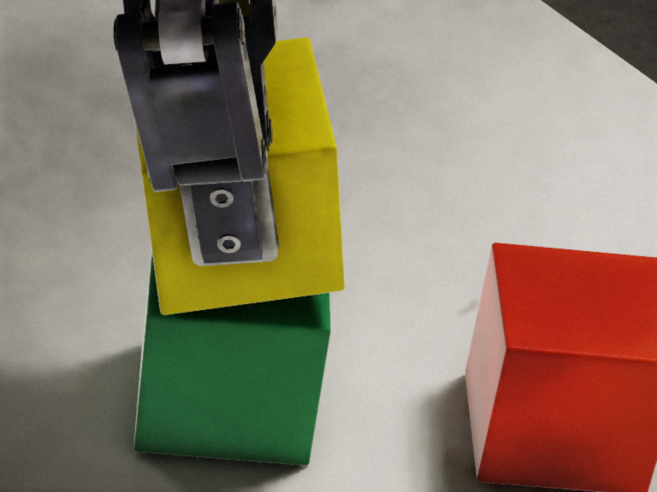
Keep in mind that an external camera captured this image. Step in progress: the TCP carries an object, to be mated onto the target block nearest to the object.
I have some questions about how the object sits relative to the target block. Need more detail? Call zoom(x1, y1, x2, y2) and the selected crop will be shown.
zoom(80, 90, 400, 410)
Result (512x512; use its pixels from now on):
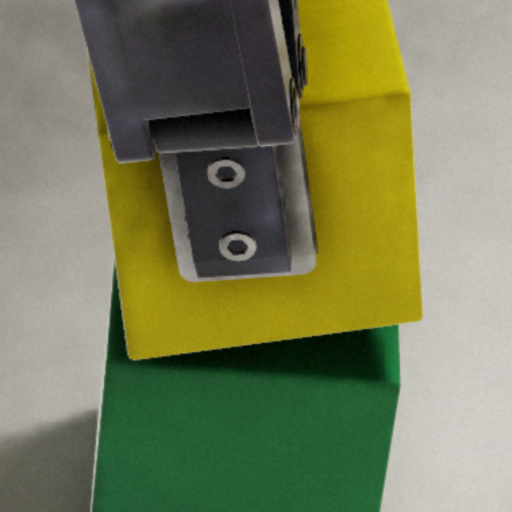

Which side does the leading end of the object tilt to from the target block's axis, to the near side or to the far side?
far side

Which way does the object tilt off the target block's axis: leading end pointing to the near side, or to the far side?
far side

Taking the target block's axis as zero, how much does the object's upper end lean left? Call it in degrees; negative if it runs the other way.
10

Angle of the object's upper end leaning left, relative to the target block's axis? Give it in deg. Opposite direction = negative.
10

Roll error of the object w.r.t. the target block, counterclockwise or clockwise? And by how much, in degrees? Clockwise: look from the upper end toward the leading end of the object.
counterclockwise, 8°

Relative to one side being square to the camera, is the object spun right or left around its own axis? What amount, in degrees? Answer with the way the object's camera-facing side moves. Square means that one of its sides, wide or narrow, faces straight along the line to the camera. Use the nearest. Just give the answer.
right, 3°

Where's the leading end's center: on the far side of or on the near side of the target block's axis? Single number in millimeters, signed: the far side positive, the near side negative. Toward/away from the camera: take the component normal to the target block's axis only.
0
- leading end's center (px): [259, 248]
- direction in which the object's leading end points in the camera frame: [0.05, 0.75, 0.65]
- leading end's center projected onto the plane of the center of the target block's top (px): [255, 283]
